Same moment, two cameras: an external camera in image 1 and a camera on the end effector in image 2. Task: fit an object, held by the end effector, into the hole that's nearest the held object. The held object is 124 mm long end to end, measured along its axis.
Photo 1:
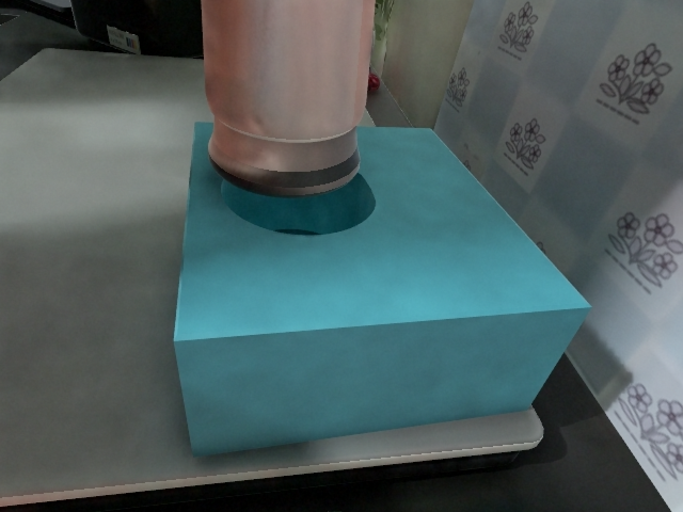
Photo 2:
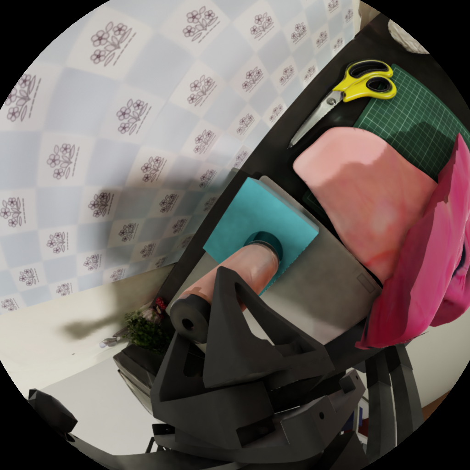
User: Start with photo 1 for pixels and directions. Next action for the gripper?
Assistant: Move the object 5 mm right and 6 mm to the near side. Then push it straight in.
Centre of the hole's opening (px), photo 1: [300, 189]
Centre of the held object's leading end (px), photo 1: [285, 159]
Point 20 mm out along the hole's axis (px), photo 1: [304, 127]
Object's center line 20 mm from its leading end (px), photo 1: [287, 95]
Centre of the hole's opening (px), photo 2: [262, 252]
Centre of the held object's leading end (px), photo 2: [259, 260]
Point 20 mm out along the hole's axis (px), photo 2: [256, 257]
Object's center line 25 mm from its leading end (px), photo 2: [251, 268]
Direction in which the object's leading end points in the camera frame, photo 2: [0.43, -0.17, 0.88]
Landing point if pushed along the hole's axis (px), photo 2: [261, 259]
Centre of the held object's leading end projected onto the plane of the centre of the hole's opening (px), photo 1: [284, 178]
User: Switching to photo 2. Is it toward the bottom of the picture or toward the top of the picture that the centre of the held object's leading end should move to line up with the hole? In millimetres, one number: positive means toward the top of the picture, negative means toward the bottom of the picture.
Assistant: 8
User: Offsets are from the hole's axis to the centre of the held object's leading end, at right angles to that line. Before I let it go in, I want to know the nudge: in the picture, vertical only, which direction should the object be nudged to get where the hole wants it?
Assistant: Up
